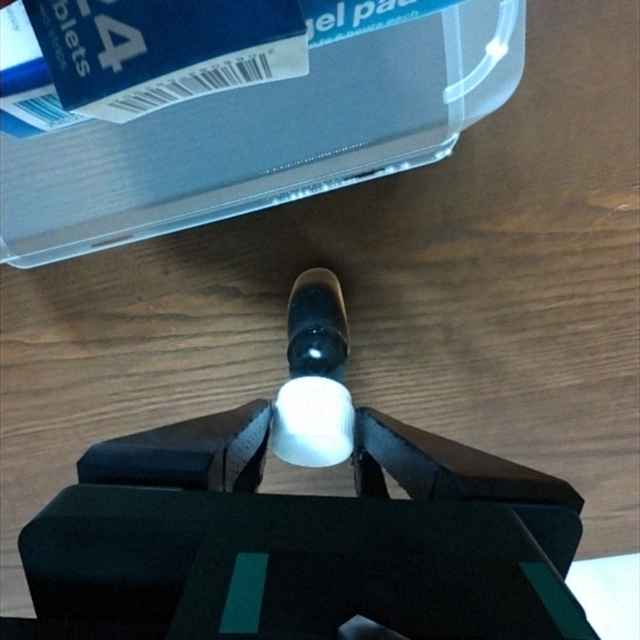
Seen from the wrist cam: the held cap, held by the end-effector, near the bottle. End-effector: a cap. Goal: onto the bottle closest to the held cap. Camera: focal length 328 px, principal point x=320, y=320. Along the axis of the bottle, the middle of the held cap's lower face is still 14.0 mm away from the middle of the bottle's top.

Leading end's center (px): x=314, y=398
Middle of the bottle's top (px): x=316, y=370
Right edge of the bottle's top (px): x=344, y=371
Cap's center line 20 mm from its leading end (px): x=311, y=447
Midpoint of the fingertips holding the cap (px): x=313, y=414
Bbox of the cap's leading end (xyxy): [278, 376, 351, 417]
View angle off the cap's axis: 57 degrees
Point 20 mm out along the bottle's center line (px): x=315, y=396
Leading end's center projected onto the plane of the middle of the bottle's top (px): x=315, y=380
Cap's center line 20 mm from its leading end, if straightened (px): x=312, y=432
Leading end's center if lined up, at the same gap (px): x=315, y=387
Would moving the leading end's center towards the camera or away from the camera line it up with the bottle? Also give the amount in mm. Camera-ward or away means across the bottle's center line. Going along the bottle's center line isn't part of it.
Towards, 4.9 mm
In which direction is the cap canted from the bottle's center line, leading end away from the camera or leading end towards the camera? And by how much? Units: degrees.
Towards, 23 degrees
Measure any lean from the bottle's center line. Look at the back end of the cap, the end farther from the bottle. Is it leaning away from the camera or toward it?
Away
